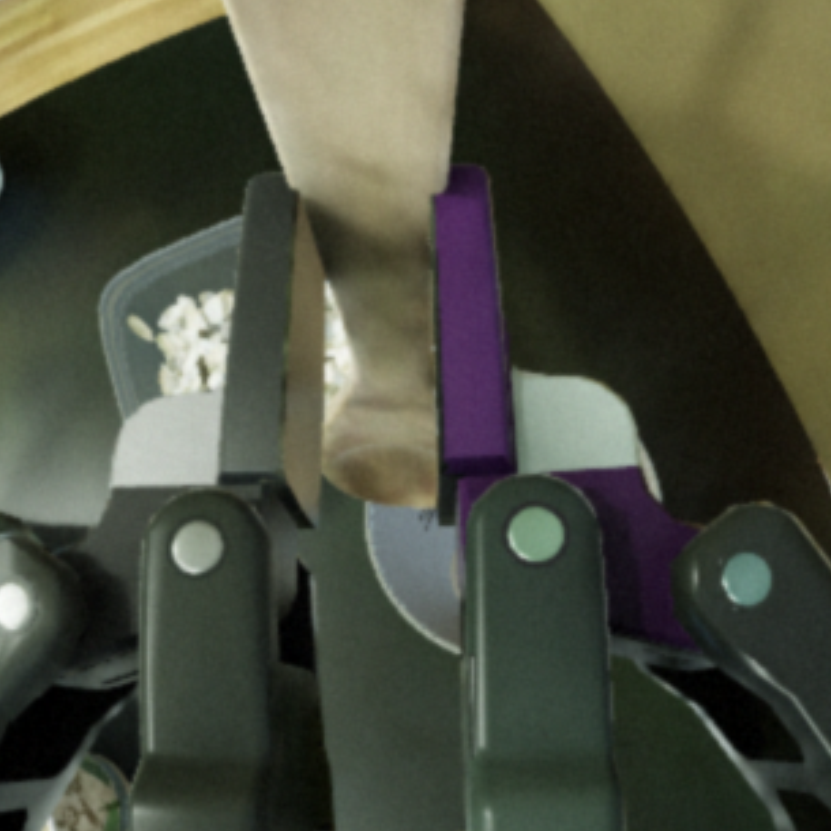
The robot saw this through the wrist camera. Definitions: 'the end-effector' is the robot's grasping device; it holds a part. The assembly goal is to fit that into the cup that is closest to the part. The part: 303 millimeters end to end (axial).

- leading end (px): (406, 498)
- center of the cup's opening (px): (515, 512)
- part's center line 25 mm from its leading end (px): (403, 482)
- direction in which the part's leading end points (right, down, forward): [0.00, 0.31, 0.95]
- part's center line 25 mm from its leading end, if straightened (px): (397, 481)
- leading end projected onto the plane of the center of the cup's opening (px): (407, 500)
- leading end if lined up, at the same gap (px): (515, 511)
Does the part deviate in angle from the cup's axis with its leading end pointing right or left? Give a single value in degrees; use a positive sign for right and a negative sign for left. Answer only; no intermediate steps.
-4.1
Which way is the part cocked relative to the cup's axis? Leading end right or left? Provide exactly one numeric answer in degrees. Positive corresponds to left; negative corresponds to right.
4.1
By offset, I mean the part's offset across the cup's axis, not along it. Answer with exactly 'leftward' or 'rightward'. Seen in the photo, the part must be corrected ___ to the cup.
rightward
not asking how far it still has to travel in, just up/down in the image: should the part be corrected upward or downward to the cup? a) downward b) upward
a
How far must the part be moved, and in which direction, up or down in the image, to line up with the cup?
4.7 mm down
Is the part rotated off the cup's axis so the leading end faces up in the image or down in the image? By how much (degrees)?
0.7° up
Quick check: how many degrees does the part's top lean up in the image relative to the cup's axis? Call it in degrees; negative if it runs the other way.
-0.7
